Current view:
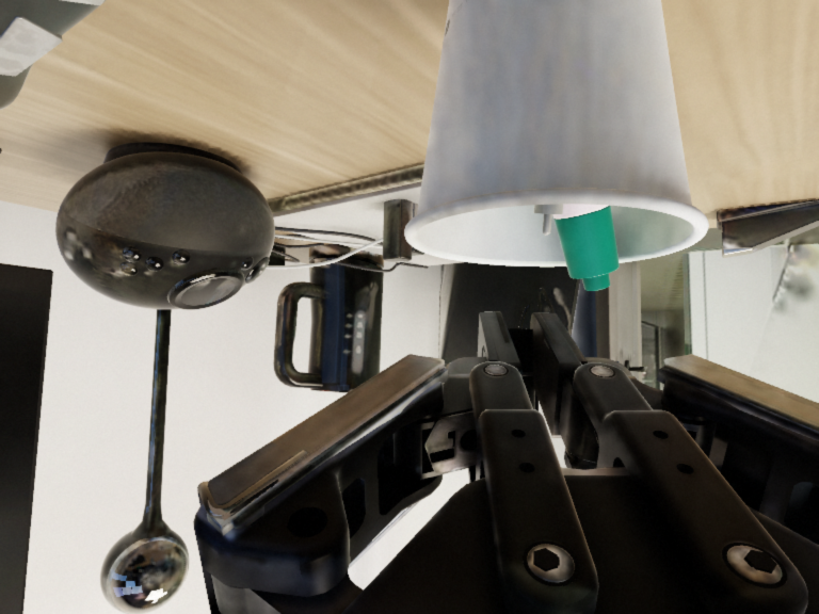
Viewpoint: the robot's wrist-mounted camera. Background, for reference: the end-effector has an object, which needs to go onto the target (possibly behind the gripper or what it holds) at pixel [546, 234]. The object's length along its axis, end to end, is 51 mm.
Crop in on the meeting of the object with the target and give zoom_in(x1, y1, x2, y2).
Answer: zoom_in(450, 190, 610, 350)
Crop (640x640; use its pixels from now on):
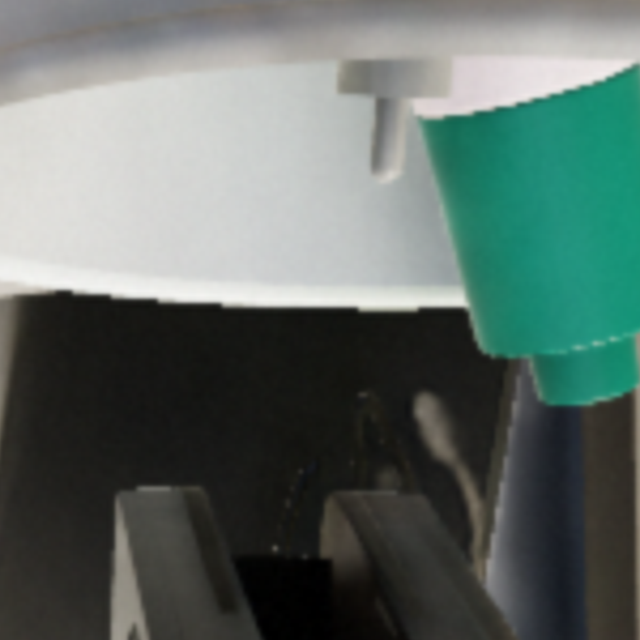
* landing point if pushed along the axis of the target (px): (261, 174)
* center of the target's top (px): (386, 179)

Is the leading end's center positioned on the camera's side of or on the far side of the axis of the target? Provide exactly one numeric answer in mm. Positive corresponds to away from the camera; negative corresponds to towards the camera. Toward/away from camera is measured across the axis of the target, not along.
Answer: -3.1

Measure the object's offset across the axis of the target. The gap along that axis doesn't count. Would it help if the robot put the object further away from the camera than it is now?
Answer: Yes
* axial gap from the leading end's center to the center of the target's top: 30.8 mm
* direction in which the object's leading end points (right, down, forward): [0.01, -1.00, 0.10]

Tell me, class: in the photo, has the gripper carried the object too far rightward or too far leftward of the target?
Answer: It has carried it too far leftward.

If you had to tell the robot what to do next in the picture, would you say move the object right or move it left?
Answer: I'd say move it right.
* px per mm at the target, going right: 12.9
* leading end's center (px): (259, 560)

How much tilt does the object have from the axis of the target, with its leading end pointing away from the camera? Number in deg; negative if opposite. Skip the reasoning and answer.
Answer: 0
